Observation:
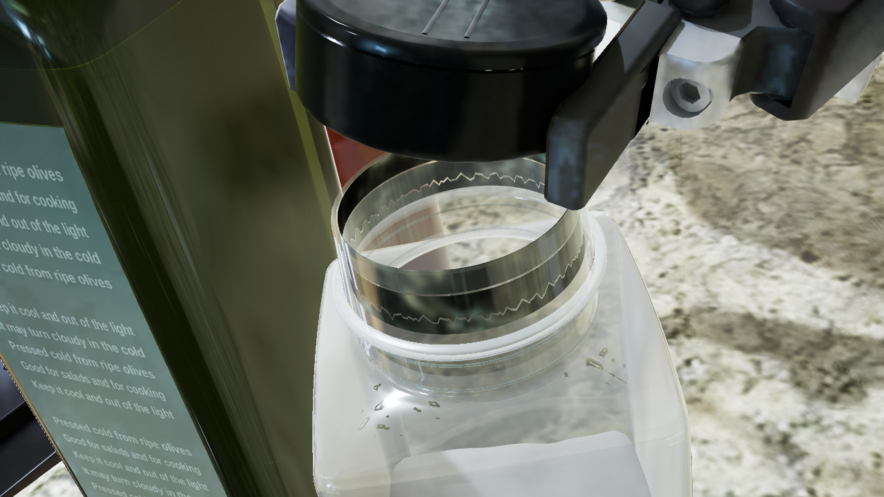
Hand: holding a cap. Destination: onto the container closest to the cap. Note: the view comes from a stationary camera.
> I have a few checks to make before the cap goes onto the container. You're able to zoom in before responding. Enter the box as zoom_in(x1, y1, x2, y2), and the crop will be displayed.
zoom_in(230, 0, 700, 470)
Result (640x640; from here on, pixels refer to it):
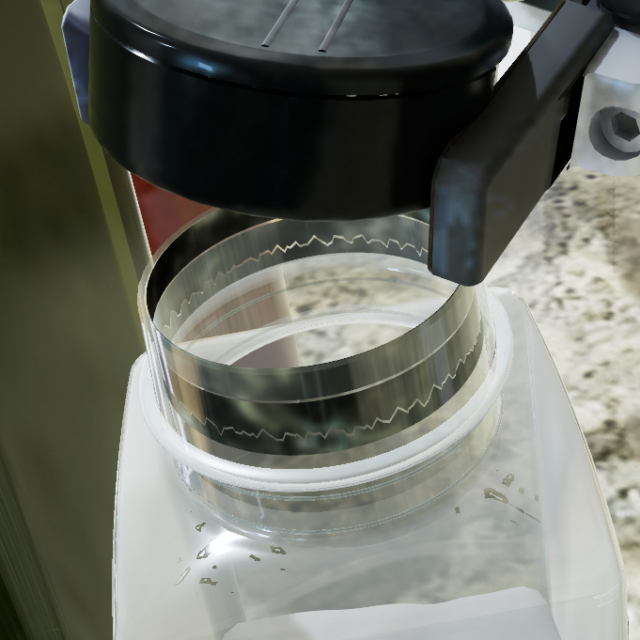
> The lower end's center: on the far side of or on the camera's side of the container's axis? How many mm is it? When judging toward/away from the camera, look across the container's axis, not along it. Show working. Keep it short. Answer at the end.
Lower end at (290, 126), container at (304, 263)
Gap along the axis ≈ 17.4 mm
Pushed straight on, it lands at (308, 232)
Its miss has a component of 29.0 px away from the camera
Scale that way ≈ 3.78 px/mm
Offset = 29.0 / 3.78 = 7.7 mm
Final answer: 7.7 mm to the far side
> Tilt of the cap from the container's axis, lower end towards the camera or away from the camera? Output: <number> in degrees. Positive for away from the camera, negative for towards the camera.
-2
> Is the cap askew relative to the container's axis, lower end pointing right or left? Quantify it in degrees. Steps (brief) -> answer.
Lower end at (290, 126)
10 mm back along its center line: (297, 57)
If it were straight, that would be at (278, 60)
The difference has a component of 19.1 px right
At about 7.53 px/mm, that's 19.1 / 7.53 = 2.5 mm
Its rear end leans asin(2.5 / 10) = 14° that way, so its lower end points left
Final answer: 14 degrees left
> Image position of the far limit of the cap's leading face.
(274, 52)
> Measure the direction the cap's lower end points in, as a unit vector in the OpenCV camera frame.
[-0.09, 0.83, 0.55]
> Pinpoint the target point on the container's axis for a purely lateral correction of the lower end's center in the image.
(285, 155)
